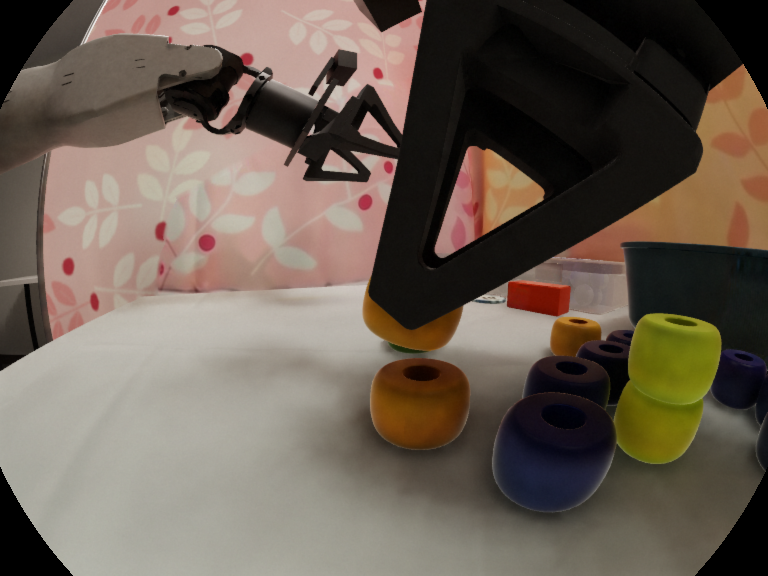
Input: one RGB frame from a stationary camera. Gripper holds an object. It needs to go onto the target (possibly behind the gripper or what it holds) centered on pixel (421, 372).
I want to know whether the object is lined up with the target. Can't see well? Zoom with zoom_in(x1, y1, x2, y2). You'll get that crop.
zoom_in(300, 240, 510, 450)
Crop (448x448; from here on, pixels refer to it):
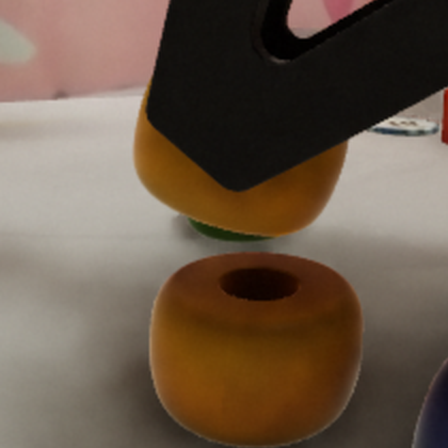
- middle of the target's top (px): (259, 282)
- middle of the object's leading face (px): (222, 199)
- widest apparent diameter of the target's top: 194 px
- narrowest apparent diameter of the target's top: 78 px
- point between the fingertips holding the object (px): (216, 127)
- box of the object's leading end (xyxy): [133, 165, 310, 241]
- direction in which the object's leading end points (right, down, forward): [-0.25, 0.95, 0.18]
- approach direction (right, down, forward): [0.00, 0.99, 0.13]
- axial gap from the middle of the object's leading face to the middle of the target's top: 8.6 mm
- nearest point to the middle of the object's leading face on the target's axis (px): (262, 220)
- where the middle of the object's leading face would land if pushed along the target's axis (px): (221, 257)
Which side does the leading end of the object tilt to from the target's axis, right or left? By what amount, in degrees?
left, 15°
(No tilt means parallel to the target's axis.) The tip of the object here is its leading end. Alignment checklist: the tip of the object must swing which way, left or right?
right
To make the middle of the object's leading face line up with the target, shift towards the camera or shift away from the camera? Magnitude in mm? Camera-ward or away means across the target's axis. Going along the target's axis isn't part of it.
towards, 8.7 mm
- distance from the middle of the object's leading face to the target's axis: 10.2 mm
